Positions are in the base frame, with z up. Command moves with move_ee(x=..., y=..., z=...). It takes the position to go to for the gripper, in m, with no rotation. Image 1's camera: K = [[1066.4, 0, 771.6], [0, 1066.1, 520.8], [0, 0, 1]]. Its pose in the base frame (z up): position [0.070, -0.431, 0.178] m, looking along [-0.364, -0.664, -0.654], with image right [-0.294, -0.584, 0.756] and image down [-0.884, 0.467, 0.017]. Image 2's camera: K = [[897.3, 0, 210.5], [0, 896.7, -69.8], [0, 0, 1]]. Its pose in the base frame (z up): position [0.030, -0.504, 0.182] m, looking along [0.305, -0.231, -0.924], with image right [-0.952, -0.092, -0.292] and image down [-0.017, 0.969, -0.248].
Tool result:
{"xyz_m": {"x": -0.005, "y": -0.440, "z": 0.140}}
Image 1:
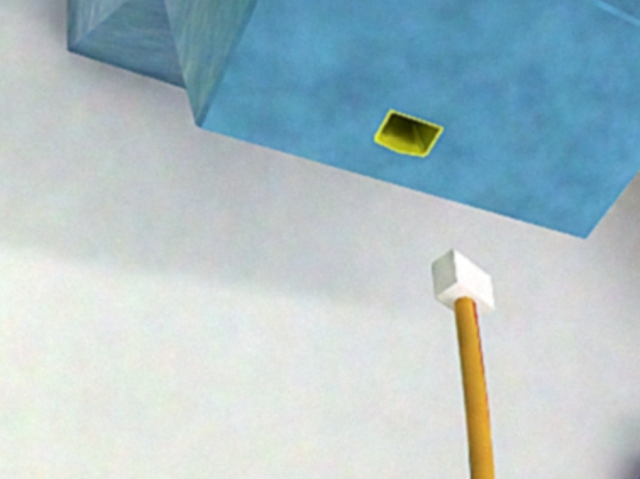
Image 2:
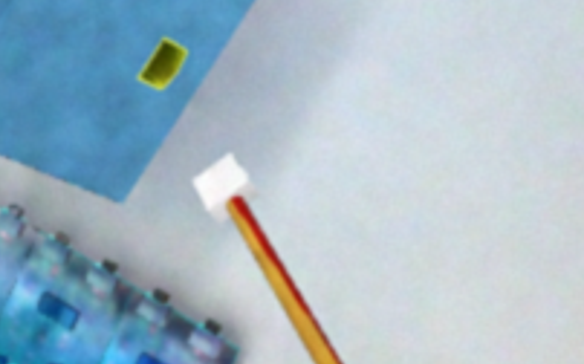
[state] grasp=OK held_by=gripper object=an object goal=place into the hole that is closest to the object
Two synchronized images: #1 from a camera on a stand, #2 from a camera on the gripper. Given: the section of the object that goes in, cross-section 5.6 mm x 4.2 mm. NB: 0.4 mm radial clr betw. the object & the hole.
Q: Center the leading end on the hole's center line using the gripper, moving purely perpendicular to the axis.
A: move_ee(x=-0.009, y=-0.442, z=0.136)
